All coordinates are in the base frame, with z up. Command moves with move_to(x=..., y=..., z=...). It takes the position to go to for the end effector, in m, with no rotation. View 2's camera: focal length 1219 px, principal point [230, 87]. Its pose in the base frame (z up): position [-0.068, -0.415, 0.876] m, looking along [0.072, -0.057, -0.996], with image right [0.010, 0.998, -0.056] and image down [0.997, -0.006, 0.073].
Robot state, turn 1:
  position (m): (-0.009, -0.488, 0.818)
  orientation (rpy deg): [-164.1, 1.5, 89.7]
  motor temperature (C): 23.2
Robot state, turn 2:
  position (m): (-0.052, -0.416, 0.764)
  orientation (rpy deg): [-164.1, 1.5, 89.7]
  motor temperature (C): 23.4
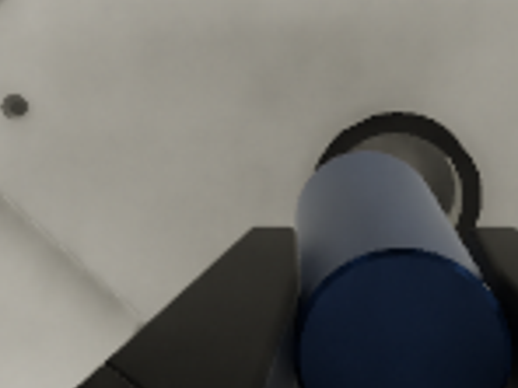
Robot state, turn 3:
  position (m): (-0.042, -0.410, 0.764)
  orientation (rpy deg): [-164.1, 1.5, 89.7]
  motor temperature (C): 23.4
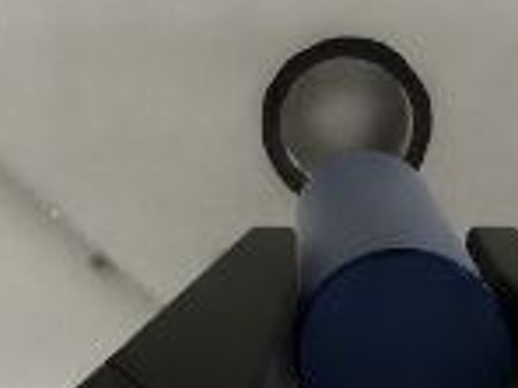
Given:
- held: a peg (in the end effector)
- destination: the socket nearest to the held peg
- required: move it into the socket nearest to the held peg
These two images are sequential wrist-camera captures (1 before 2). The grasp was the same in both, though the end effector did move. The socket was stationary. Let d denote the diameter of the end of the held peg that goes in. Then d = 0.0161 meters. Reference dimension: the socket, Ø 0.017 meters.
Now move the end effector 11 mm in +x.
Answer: move_to(x=-0.031, y=-0.410, z=0.764)
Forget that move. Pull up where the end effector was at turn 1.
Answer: (-0.009, -0.488, 0.818)
